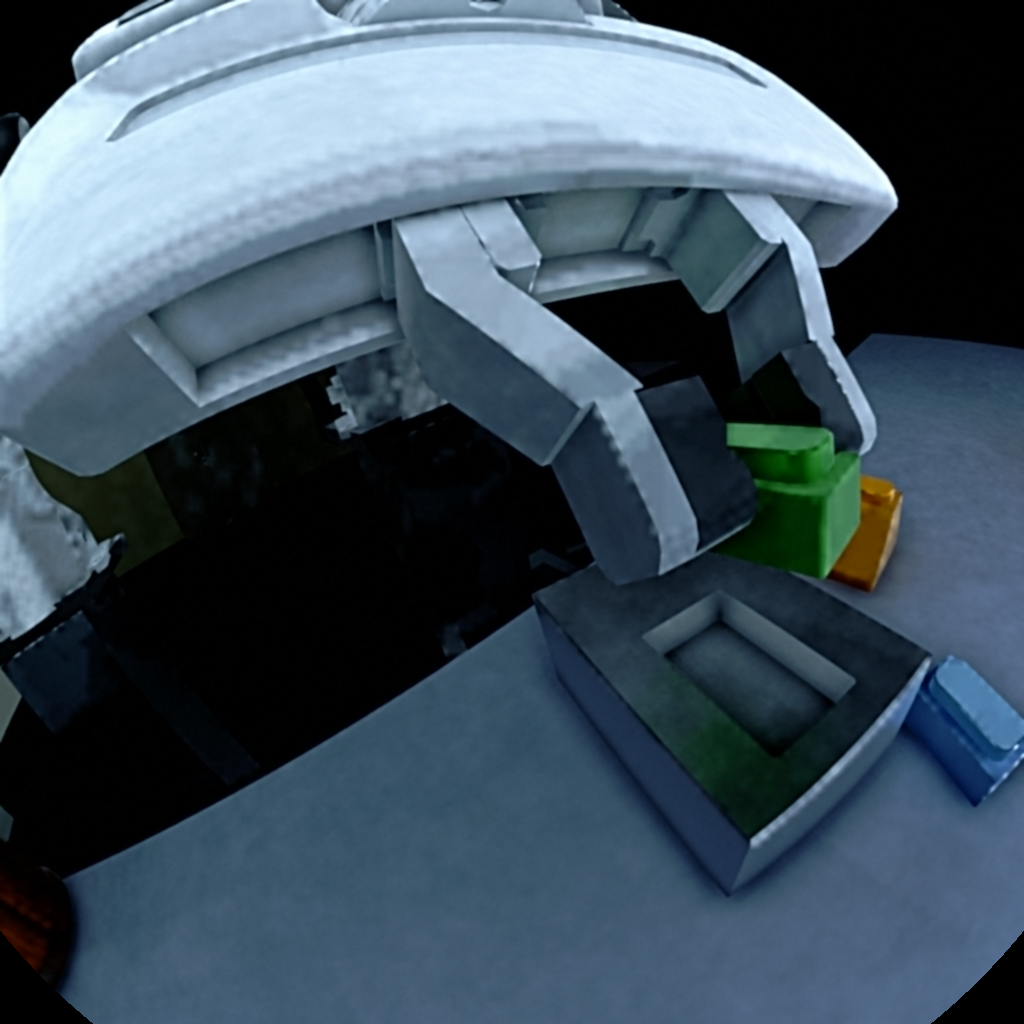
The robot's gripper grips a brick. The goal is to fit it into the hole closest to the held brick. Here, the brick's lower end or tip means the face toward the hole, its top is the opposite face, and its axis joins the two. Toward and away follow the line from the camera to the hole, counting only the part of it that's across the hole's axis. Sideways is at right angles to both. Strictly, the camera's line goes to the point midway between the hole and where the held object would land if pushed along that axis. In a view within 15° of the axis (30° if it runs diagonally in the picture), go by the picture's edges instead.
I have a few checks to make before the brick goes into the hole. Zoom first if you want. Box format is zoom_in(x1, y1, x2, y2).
zoom_in(544, 430, 1024, 910)
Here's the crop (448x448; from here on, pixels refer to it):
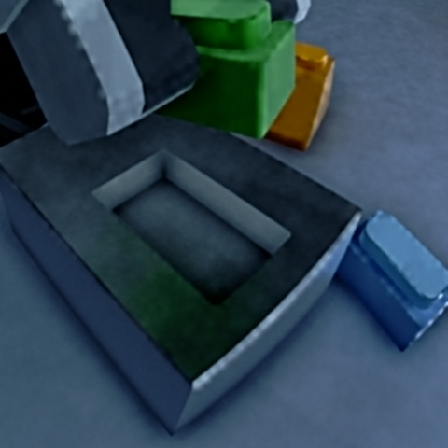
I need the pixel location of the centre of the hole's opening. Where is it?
(187, 214)
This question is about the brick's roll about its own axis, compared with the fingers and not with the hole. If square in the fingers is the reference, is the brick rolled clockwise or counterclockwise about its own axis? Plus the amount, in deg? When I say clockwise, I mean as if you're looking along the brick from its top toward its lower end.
counterclockwise, 13 degrees
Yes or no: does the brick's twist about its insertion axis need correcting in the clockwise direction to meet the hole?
Yes
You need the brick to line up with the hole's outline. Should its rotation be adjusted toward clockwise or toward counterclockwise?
It should be adjusted toward clockwise.
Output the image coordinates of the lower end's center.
(186, 91)
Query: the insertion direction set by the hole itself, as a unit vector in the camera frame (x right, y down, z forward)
[0.27, 0.87, 0.42]
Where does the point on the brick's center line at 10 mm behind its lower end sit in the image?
(181, 30)
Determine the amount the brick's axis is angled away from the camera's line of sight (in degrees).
63 degrees
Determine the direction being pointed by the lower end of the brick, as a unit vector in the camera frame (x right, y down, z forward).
[0.26, 0.91, 0.33]
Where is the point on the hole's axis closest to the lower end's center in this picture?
(191, 97)
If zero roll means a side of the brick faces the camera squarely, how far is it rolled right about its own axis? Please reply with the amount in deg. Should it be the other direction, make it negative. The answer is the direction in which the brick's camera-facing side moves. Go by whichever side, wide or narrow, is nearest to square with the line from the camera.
-31
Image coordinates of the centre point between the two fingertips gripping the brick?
(210, 81)
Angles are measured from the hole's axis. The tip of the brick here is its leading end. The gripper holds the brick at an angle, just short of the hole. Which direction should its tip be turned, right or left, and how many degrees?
Left, 2 degrees
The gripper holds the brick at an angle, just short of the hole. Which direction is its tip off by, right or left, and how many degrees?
Right, 2 degrees
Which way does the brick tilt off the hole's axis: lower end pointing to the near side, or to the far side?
near side
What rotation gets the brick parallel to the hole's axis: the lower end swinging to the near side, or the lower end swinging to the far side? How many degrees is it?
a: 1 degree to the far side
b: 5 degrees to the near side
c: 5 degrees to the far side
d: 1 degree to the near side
c
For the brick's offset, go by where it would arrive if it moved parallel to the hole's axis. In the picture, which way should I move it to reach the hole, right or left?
right
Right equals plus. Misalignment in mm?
-0.7 mm
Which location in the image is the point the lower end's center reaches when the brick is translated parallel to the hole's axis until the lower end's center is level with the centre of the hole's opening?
(184, 207)
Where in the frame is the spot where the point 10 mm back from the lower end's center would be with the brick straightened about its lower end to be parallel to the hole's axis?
(184, 32)
